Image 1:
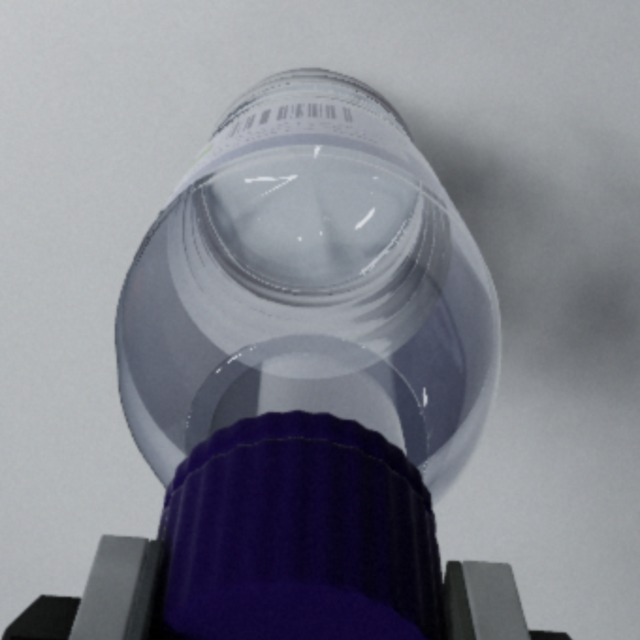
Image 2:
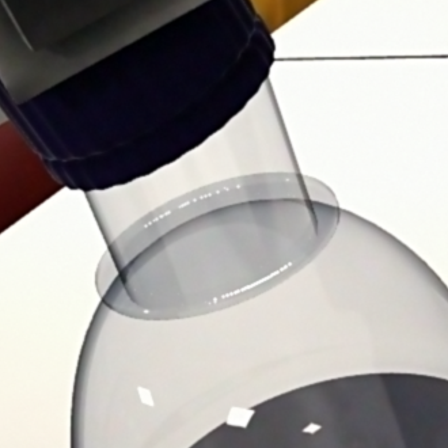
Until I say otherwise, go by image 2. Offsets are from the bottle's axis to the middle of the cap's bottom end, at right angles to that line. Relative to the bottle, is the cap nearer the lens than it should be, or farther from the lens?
Farther

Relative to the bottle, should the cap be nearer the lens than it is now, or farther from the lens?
Nearer

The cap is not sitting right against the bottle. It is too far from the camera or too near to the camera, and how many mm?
Too far from the camera, by 0.7 mm.

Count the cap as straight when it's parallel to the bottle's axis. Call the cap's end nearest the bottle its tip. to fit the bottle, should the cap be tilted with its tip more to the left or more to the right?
left

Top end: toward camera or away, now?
toward
